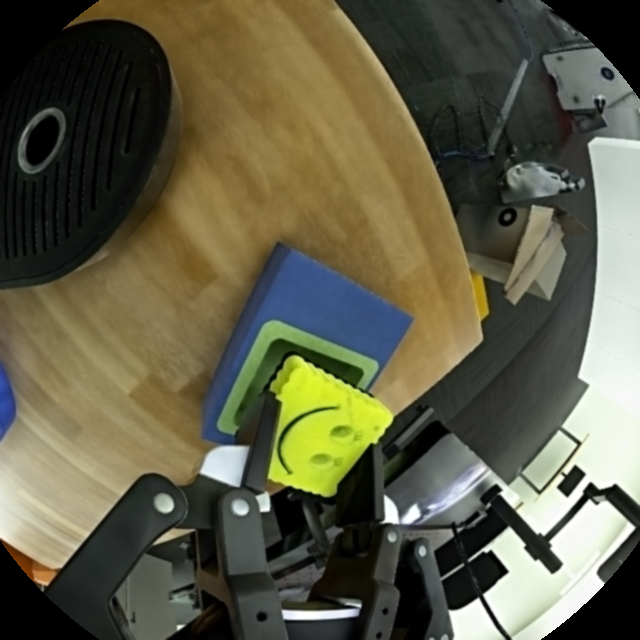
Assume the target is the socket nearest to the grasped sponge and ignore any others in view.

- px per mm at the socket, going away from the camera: 1.6
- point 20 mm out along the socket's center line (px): (311, 426)
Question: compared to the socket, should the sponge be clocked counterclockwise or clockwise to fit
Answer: counterclockwise
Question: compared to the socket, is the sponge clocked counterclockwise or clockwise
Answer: clockwise
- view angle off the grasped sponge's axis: 32.4°
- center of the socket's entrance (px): (299, 398)
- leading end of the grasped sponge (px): (305, 418)
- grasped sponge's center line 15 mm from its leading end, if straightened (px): (315, 441)
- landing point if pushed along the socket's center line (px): (300, 406)
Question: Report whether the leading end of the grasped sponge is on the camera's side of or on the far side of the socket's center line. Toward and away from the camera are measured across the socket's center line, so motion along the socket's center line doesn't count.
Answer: far side
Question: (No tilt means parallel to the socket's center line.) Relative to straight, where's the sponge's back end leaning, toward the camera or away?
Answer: It's leaning toward the camera.
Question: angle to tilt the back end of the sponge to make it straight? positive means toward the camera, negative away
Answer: -13.0°
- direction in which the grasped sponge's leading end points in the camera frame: [-0.26, -0.16, 0.95]
